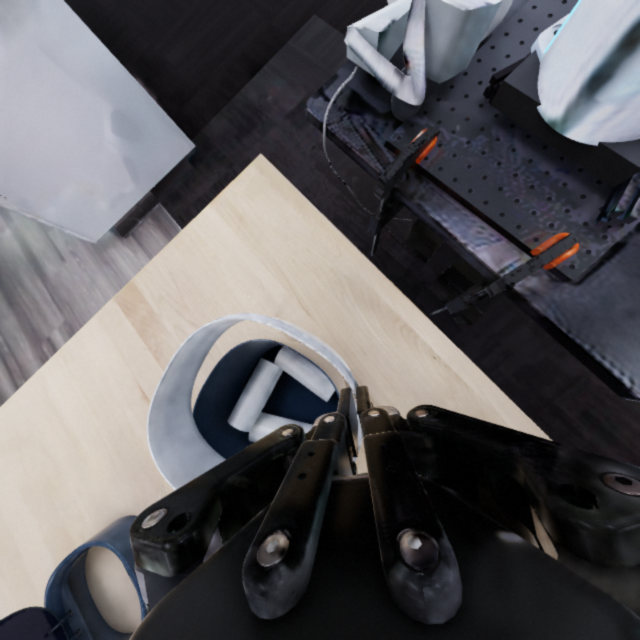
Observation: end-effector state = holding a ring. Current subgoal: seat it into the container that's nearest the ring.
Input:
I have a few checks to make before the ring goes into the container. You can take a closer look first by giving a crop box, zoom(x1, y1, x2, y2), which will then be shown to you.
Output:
zoom(80, 250, 430, 600)
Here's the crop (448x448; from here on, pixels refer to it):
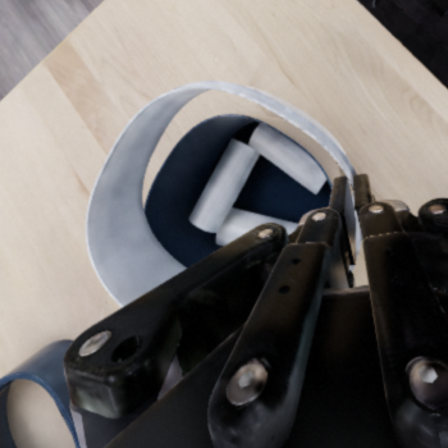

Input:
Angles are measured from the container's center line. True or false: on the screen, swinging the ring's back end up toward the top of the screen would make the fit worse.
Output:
False

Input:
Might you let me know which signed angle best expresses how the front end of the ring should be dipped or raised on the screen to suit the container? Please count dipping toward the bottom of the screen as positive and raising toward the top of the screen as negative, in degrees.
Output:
+10°

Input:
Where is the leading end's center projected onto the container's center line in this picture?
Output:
[219, 228]

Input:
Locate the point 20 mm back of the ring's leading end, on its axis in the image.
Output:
[231, 209]

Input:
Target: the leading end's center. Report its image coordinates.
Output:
[243, 194]

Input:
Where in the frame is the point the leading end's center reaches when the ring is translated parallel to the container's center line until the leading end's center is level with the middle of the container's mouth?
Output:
[256, 185]

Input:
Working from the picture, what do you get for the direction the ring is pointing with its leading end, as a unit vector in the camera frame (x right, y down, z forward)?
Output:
[0.11, -0.06, 0.99]

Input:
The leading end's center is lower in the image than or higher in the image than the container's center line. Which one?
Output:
higher

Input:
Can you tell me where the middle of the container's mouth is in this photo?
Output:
[235, 216]

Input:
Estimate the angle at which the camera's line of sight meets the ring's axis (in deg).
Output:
29

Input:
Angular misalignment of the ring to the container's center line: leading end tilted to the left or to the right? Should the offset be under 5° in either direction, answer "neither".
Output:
neither

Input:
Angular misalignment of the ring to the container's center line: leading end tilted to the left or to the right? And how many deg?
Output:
3° left
